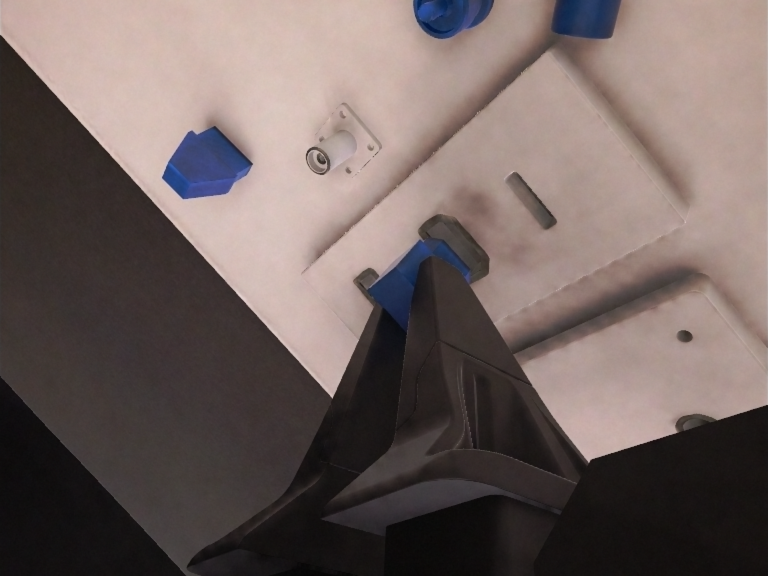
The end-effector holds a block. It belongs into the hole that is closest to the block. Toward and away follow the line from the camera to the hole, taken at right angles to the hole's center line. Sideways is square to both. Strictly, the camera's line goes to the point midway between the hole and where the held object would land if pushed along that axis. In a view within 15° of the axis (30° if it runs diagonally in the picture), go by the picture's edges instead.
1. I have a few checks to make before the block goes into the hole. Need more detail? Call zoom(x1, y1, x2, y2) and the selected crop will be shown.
zoom(330, 170, 510, 350)
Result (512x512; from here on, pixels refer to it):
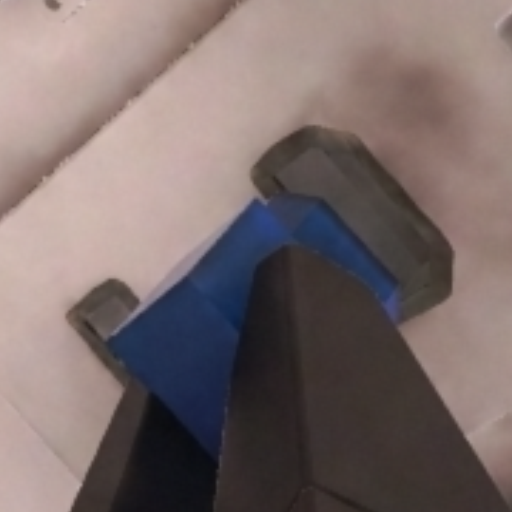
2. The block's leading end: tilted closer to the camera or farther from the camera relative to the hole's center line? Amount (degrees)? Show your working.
Leading end at x=331, y=263
20 mm back along its center line: x=250, y=366
If it were straight, that would be at x=237, y=373
The difference has a component of 13.5 px closer to the camera
At about 7.95 px/mm, that's 13.5 / 7.95 = 1.7 mm
Its back end leans asin(1.7 / 20) = 5° that way, so its leading end points farther from the camera
=> 5° farther
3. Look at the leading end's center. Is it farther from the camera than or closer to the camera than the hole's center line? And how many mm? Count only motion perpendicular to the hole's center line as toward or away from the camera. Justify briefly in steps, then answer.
Leading end at x=331, y=263, hole at x=359, y=223
Gap along the axis ≈ 8.3 mm
Pushed straight in, it lands at x=365, y=222
Its miss has a component of 4.5 px closer to the camera
Scale that way ≈ 7.8 px/mm
Offset = 4.5 / 7.8 = 0.6 mm
=> 0.6 mm closer
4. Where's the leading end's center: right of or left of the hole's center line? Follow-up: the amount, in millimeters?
0.4 mm right
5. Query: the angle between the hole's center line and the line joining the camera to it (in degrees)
39
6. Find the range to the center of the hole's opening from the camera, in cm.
17.1 cm
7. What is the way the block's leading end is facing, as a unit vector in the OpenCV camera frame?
[0.44, -0.49, 0.75]
